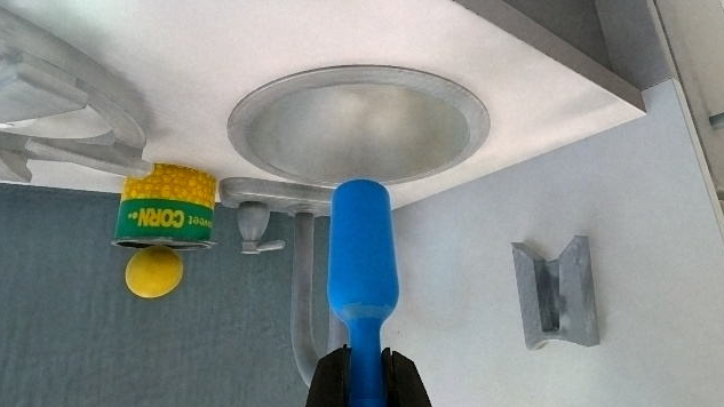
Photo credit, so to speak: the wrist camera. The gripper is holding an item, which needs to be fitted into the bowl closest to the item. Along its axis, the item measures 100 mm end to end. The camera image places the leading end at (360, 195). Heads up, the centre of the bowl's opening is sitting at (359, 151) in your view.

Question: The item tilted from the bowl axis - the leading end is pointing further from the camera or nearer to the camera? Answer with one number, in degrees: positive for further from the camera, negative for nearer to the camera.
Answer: 22
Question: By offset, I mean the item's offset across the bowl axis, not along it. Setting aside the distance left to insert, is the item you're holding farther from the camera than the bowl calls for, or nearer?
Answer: Nearer
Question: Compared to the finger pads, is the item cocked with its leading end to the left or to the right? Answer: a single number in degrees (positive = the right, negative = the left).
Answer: 0
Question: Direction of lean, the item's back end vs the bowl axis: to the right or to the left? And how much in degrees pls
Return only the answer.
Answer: 0°
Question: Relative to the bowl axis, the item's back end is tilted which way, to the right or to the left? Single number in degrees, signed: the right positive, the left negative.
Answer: 0
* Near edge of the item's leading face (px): (360, 177)
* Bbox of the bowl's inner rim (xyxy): [248, 85, 470, 184]
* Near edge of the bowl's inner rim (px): (357, 84)
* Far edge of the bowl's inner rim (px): (360, 184)
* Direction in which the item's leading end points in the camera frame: [-0.03, -0.81, 0.58]
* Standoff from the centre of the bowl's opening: 39.3 mm
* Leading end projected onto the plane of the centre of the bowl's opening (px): (359, 130)
